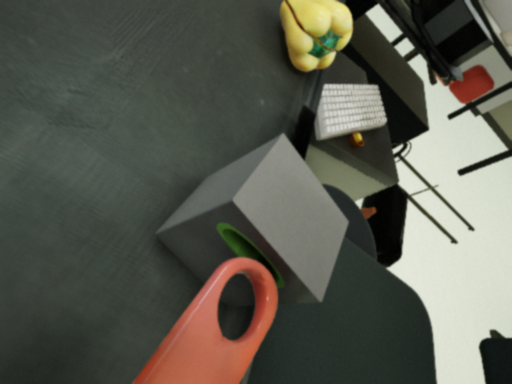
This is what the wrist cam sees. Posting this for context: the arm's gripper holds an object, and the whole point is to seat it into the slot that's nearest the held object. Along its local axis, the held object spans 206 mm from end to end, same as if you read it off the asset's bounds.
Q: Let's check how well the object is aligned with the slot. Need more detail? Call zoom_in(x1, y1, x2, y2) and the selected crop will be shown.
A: zoom_in(170, 114, 440, 384)
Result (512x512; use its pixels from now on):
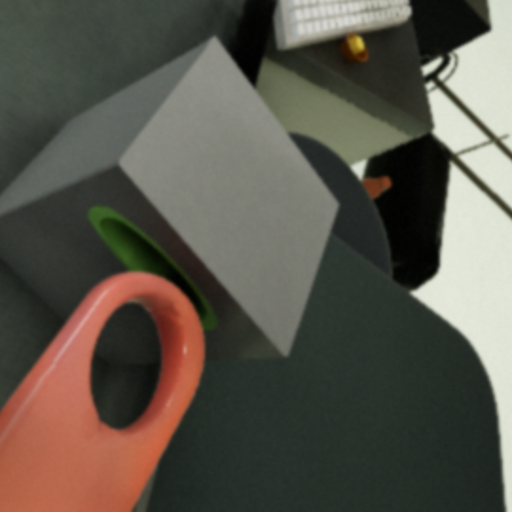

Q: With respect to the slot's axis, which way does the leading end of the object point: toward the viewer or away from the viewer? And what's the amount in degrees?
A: 0°

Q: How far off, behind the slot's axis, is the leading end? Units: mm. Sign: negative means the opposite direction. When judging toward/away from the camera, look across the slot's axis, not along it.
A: -2.3

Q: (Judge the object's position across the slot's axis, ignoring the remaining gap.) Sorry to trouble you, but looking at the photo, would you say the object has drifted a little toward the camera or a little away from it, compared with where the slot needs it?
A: toward
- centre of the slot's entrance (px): (155, 270)
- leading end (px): (173, 293)
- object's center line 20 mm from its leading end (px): (112, 399)
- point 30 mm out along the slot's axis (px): (60, 431)
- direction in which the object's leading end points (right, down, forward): [0.45, -0.59, 0.67]

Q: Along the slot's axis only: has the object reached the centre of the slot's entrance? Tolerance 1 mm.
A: no
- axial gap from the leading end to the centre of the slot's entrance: 3.3 mm
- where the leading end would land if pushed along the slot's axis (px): (181, 278)
